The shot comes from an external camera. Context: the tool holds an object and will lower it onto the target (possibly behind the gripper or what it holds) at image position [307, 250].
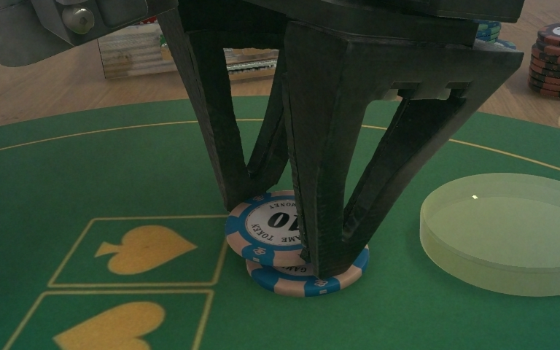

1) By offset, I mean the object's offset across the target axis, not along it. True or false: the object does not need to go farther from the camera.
True
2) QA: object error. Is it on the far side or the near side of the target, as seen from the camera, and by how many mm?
Far side, 5 mm
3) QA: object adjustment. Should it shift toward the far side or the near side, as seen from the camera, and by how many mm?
Near side, 5 mm
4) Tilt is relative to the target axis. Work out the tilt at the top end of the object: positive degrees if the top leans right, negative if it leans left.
+2°
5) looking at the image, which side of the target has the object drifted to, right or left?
left
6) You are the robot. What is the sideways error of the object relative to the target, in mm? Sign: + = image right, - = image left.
-6 mm
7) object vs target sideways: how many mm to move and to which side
6 mm, right
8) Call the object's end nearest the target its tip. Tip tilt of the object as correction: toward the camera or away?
As correction, the tip should be tilted 3° toward the camera.
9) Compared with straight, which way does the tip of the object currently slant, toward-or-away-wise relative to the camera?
Away from the camera
